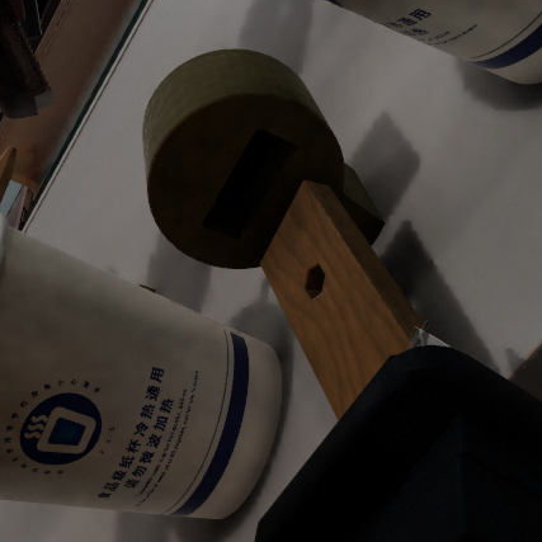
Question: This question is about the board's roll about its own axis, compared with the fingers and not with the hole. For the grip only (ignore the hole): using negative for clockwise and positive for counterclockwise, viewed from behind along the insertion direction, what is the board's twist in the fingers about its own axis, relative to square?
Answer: 6°
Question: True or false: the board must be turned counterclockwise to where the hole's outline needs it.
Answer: False
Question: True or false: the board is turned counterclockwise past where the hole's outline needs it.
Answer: True
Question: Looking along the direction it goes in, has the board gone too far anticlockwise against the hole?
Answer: Yes
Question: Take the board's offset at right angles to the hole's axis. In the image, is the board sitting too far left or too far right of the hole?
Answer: Right
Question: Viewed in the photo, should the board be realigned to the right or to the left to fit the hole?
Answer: Left
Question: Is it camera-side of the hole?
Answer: No.
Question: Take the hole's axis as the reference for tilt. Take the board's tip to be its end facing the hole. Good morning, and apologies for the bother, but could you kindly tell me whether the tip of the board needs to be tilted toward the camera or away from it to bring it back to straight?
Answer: Away
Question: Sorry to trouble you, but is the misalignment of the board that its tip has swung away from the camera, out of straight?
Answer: No
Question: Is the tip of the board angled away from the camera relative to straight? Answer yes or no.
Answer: no
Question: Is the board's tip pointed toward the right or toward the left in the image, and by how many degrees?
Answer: Toward the left, 6°
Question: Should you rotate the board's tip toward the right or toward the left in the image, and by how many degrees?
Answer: Toward the right, 6°
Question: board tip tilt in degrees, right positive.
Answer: -6
